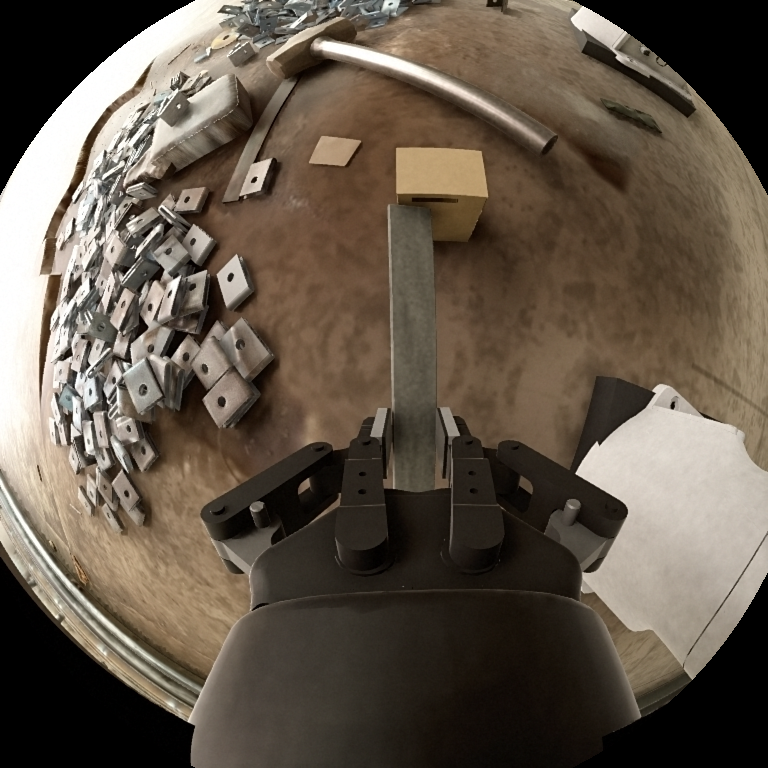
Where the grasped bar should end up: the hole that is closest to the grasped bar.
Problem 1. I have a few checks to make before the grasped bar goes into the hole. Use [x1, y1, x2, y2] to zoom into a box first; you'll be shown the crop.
[290, 160, 480, 350]
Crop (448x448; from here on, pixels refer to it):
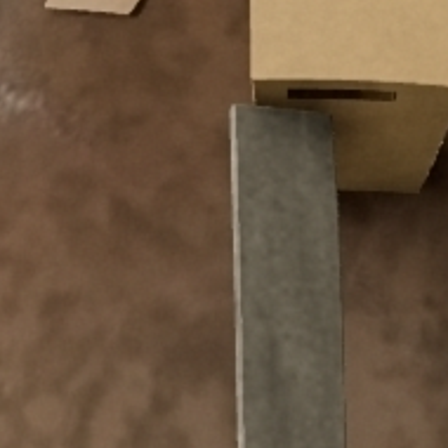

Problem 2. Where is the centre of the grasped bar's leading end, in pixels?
[281, 110]

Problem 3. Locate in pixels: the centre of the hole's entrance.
[341, 94]

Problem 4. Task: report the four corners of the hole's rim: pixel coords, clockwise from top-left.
[287, 88], [397, 91], [394, 101], [287, 98]

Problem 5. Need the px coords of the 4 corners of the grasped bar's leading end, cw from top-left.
[232, 102], [333, 113], [327, 119], [229, 110]

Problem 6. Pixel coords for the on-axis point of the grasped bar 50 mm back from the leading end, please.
[289, 308]

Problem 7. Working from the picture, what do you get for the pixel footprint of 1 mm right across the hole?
4.3

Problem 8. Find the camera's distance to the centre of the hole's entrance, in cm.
17.2 cm

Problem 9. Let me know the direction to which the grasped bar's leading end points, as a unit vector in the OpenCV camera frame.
[-0.02, -0.99, -0.12]

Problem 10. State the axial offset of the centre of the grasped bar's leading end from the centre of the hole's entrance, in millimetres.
2 mm

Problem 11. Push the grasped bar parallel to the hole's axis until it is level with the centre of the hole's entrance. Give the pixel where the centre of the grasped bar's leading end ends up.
[281, 105]

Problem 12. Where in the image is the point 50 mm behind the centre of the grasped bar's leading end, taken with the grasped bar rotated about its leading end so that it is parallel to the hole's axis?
[283, 305]

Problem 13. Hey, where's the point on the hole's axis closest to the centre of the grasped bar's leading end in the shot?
[342, 100]

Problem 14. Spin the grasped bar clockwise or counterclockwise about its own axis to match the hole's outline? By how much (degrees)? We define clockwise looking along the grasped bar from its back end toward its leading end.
Counterclockwise, 17 degrees

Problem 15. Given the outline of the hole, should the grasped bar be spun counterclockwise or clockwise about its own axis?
Counterclockwise

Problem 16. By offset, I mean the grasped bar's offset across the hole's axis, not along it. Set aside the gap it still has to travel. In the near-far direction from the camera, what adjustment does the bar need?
Move it nearer the camera.

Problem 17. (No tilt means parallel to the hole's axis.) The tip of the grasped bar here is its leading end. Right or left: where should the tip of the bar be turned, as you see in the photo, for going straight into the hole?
right

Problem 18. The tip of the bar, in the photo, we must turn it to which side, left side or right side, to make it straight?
right

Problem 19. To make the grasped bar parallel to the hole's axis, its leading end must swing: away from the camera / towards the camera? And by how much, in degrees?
Away, 3 degrees

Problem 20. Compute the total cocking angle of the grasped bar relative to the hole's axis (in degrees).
4 degrees
